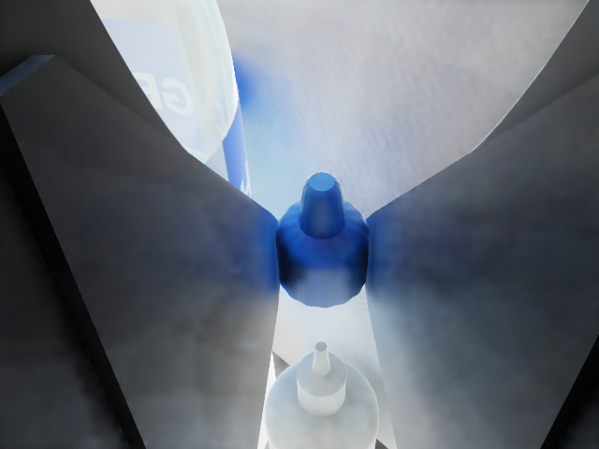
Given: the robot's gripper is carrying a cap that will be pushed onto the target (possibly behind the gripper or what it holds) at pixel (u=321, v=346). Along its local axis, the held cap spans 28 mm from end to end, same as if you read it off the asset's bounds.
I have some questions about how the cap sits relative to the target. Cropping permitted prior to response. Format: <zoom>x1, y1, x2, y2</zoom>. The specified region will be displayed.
<zoom>150, 70, 460, 380</zoom>
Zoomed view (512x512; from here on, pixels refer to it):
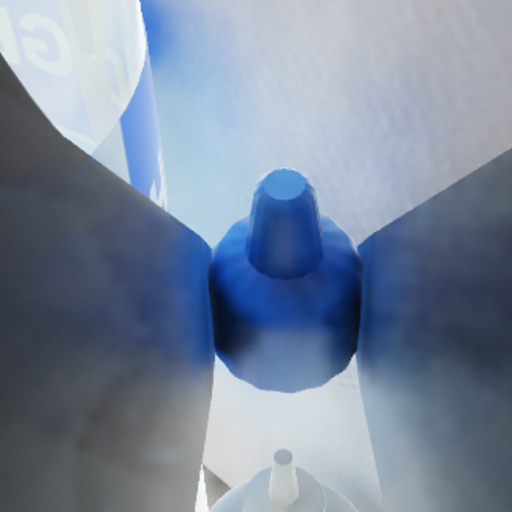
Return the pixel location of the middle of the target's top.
(283, 457)
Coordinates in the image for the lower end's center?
(285, 325)
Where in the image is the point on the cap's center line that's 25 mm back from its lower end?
(284, 202)
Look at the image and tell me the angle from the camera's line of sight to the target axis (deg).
32°
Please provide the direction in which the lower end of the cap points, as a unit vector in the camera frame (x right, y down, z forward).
[0.04, 0.60, 0.80]
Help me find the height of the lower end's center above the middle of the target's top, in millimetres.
31.9 mm
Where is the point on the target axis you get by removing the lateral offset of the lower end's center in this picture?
(282, 326)
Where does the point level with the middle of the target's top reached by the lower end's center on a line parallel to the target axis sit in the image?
(285, 455)
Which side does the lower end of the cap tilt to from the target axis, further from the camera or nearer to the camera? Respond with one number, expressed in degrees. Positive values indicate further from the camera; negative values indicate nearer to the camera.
9
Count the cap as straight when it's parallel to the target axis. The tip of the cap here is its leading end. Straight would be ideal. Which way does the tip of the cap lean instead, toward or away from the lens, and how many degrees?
Away from the lens, 9°
